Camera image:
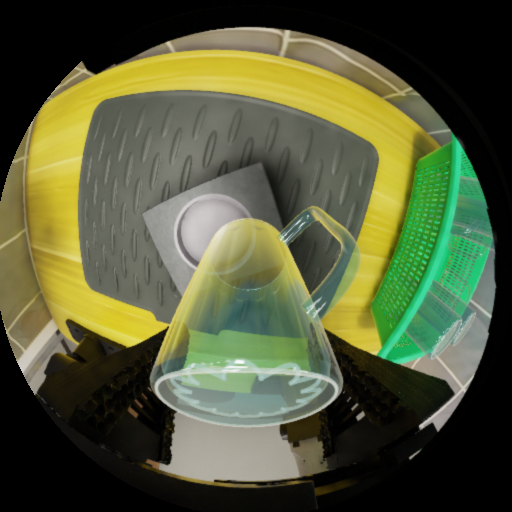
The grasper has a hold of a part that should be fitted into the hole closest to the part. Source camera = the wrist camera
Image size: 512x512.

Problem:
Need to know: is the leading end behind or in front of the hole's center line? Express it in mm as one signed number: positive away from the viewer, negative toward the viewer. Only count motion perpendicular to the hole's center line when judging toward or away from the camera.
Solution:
8.0
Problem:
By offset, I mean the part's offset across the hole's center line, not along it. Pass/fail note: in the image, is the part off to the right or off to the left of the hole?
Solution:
Off to the right
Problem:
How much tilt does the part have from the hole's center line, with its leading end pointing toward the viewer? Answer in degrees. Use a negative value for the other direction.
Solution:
4
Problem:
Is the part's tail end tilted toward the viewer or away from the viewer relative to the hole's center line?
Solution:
Away
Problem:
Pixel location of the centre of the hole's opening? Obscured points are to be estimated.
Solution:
(213, 236)
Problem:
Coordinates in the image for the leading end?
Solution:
(248, 257)
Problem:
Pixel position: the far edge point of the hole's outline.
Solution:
(206, 270)
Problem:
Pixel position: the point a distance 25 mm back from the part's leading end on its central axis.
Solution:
(247, 270)
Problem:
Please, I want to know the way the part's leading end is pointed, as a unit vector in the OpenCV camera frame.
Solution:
[-0.03, -0.41, 0.91]
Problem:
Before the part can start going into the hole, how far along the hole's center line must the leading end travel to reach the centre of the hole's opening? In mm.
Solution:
Unclear at this size: roughly 6 to 25 mm. A closer look would settle it.
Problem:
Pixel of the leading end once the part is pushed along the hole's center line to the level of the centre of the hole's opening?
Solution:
(247, 253)
